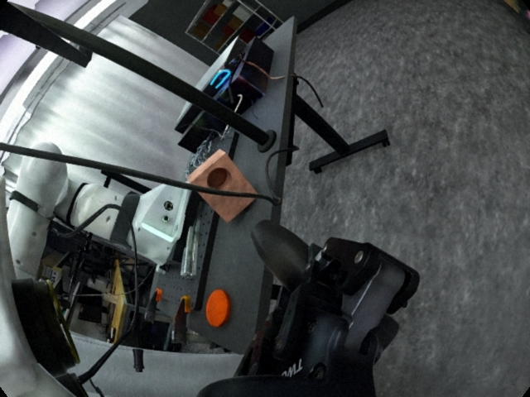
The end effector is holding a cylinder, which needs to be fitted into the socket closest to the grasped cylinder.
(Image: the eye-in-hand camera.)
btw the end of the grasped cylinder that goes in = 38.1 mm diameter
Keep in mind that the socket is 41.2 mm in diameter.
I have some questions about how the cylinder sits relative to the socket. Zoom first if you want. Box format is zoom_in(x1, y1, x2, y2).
zoom_in(170, 130, 320, 280)
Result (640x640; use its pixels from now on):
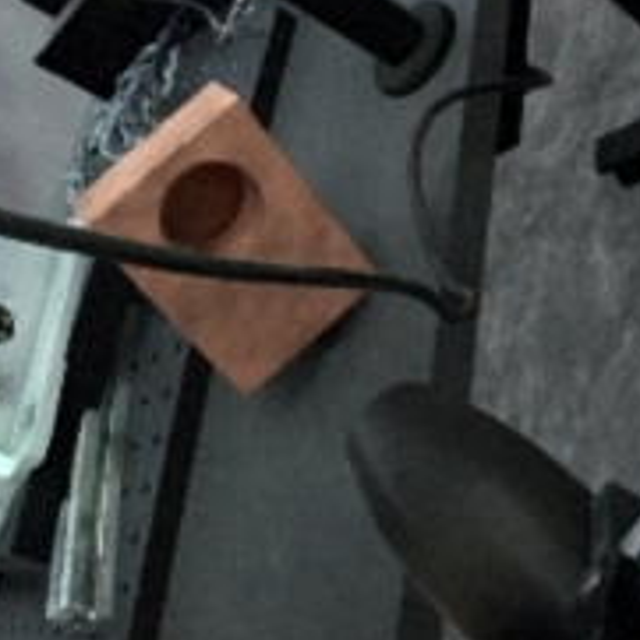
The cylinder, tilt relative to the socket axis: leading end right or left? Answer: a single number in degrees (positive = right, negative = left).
-13
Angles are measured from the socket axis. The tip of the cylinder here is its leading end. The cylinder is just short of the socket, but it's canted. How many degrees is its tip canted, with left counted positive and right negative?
+13°
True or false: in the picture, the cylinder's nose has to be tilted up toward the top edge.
False
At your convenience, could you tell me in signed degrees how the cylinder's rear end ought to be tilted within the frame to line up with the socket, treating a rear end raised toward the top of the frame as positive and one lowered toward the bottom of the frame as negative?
+15°
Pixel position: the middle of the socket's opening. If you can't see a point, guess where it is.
[212, 214]
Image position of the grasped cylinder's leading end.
[385, 422]
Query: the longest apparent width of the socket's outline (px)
109
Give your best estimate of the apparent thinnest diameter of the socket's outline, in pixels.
102
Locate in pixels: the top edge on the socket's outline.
[209, 160]
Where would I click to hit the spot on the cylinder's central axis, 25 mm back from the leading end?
[455, 493]
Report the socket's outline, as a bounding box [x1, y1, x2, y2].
[158, 160, 264, 266]
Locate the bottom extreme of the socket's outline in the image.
[216, 265]
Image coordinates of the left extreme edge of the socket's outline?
[158, 222]
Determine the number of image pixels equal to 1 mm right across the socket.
2.6
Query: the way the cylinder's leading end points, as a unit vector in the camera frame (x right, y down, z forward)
[-0.60, -0.53, 0.60]
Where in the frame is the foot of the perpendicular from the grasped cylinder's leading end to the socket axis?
[395, 413]
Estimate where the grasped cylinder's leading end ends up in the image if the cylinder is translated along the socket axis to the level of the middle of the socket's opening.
[206, 219]
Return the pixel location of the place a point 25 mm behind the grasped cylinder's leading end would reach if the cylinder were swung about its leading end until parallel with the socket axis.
[435, 478]
